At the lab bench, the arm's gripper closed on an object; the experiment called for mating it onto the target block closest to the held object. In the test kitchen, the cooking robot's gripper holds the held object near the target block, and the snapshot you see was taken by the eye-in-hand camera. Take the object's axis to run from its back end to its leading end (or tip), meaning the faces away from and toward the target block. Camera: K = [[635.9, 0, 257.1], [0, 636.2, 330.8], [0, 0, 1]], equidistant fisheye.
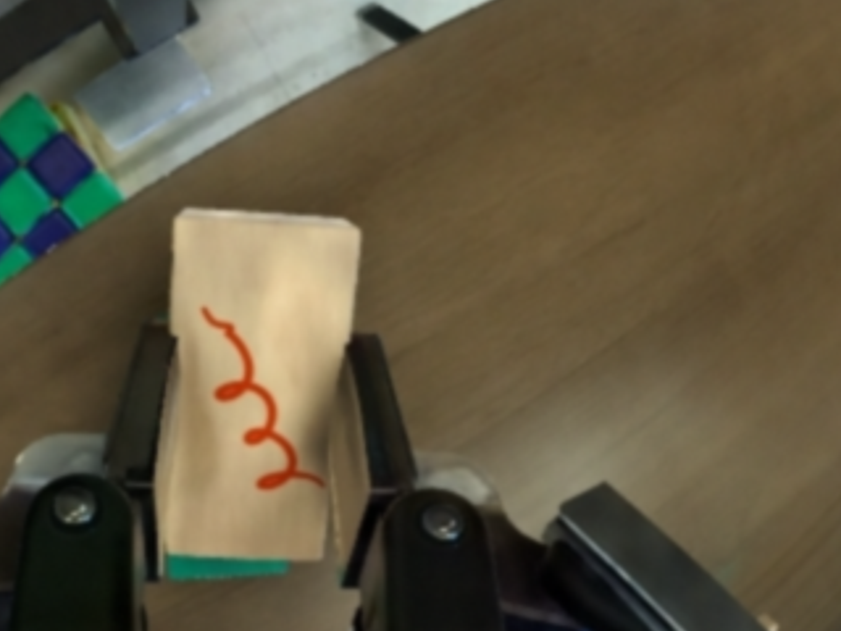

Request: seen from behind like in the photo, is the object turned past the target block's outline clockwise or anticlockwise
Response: clockwise

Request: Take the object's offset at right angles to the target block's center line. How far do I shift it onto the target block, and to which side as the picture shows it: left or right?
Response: 9.5 mm to the left

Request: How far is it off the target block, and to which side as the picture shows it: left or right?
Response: 9.5 mm to the right

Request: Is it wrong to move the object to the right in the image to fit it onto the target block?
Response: Yes

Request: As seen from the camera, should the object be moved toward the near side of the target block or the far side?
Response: far

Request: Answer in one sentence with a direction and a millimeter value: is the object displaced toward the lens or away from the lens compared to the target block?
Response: It is displaced 27.1 mm toward the lens.

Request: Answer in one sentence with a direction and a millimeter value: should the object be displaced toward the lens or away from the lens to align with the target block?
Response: It should be displaced 27.1 mm away from the lens.

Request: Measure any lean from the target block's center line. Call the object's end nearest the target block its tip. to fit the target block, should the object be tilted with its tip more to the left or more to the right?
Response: left

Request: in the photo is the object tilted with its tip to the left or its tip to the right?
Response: right
